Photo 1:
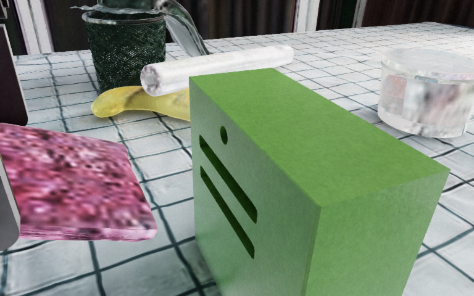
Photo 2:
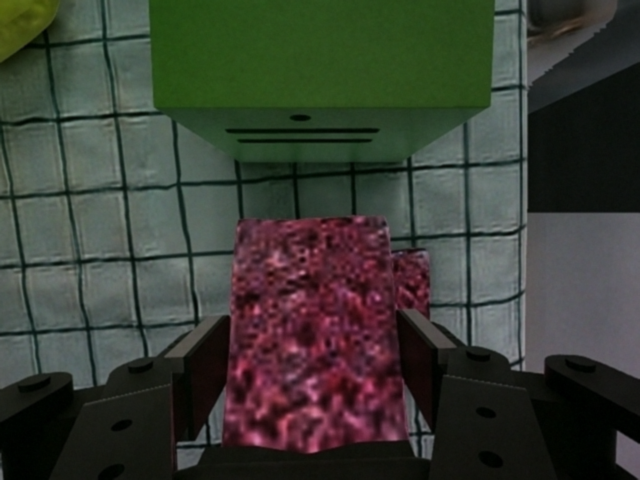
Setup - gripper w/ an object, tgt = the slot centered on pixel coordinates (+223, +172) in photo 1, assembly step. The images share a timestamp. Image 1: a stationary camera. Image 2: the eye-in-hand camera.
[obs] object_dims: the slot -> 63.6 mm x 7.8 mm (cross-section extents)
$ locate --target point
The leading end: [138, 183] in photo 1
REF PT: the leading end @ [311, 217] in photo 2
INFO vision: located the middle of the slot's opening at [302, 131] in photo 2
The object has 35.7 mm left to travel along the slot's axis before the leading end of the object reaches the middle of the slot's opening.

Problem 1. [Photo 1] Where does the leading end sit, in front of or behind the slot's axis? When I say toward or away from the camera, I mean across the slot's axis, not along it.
in front
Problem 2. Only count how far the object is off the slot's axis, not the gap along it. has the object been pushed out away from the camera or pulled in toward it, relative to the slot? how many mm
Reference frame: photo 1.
pulled in toward the camera, 6 mm
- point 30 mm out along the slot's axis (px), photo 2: [303, 203]
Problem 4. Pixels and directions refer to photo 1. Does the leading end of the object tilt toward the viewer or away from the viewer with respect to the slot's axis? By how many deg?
away, 14.2 degrees
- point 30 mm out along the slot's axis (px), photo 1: [153, 187]
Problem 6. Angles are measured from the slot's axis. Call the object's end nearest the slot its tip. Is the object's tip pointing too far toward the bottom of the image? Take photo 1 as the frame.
Yes
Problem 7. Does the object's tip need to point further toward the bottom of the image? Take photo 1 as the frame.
No
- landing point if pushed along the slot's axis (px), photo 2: [310, 127]
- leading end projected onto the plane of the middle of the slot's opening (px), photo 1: [226, 165]
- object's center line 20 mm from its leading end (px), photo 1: [82, 177]
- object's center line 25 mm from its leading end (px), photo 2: [312, 278]
